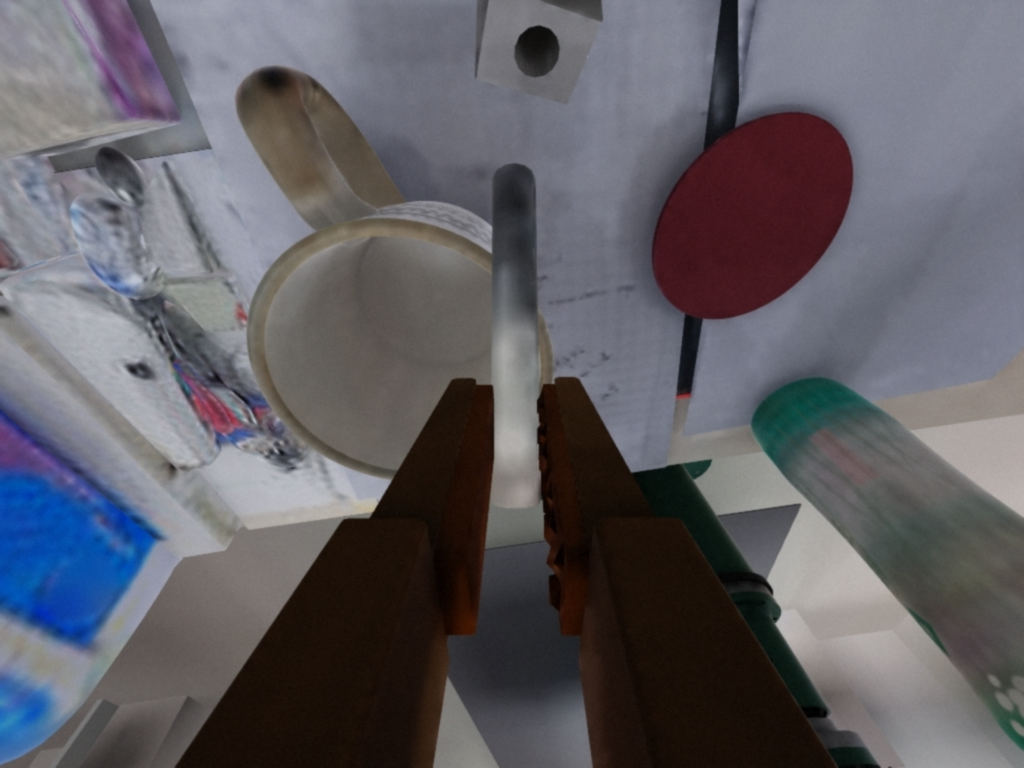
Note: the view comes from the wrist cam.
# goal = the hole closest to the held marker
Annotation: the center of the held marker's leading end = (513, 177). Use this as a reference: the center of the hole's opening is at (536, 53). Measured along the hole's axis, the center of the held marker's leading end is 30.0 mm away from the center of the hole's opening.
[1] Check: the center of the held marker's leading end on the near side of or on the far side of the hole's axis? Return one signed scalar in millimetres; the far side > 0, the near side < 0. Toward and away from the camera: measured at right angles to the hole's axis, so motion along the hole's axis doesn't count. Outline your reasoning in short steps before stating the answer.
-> Leading end at (513, 177), hole at (536, 53)
Gap along the axis ≈ 30.0 mm
Pushed straight in, it lands at (513, 67)
Its miss has a component of 12.5 px to the far side
Scale that way ≈ 5.01 px/mm
Offset = 12.5 / 5.01 = 2.5 mm
So: 2.5

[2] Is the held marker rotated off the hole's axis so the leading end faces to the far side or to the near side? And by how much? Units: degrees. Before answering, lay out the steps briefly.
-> If it were straight, the held marker would be seen about 46° from end-on
It's seen about 51° from end-on
Its tail end leans 51 - 46 = 5° to the far side, so its leading end points to the near side
So: Near side, 5°
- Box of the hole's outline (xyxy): [514, 25, 559, 77]
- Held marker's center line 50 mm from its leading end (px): (515, 419)
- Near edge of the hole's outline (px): (537, 25)
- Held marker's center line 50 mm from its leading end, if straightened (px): (515, 417)
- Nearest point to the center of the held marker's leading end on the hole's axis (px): (539, 166)
